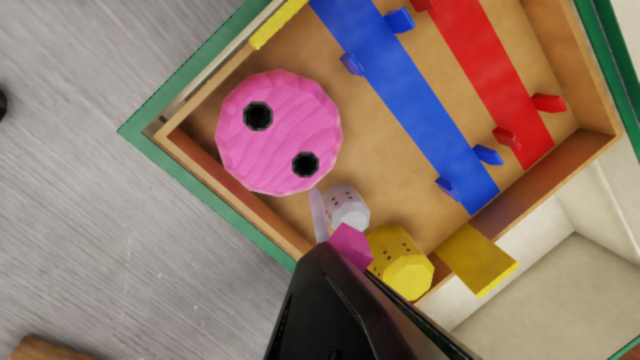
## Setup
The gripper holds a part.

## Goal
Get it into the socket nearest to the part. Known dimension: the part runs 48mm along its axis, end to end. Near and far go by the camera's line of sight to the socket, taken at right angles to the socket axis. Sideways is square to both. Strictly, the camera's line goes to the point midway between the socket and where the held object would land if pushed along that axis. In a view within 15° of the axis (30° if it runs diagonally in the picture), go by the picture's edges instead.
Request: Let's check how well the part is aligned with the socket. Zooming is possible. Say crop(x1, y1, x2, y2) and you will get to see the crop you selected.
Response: crop(270, 130, 370, 230)
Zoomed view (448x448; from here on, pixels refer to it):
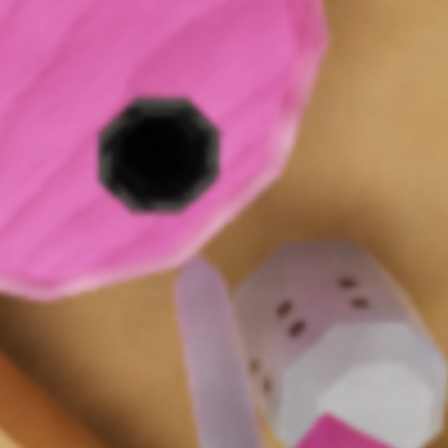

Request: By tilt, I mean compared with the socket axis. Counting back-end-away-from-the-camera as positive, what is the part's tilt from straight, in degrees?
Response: 3 degrees

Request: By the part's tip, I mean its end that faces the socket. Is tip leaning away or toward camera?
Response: toward

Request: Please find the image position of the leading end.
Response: (194, 264)

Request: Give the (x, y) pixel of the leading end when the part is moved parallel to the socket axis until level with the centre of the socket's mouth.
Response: (180, 235)

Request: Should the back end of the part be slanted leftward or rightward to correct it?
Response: It should be slanted rightward.

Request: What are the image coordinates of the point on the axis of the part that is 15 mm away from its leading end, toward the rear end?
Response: (215, 363)

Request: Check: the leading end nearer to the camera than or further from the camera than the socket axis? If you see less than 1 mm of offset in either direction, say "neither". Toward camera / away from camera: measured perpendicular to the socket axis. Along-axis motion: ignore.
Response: further

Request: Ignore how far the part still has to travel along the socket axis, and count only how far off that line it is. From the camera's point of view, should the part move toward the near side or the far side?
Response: Toward the near side.

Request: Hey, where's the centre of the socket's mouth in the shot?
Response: (159, 156)

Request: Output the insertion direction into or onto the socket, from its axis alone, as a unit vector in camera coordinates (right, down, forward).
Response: [-0.20, -0.35, 0.91]

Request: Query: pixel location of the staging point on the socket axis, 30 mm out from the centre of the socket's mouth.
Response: (237, 304)

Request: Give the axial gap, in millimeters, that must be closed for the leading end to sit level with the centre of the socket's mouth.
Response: 6 mm

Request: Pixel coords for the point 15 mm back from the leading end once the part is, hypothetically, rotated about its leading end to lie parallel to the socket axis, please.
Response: (234, 345)

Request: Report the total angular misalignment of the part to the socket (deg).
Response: 7
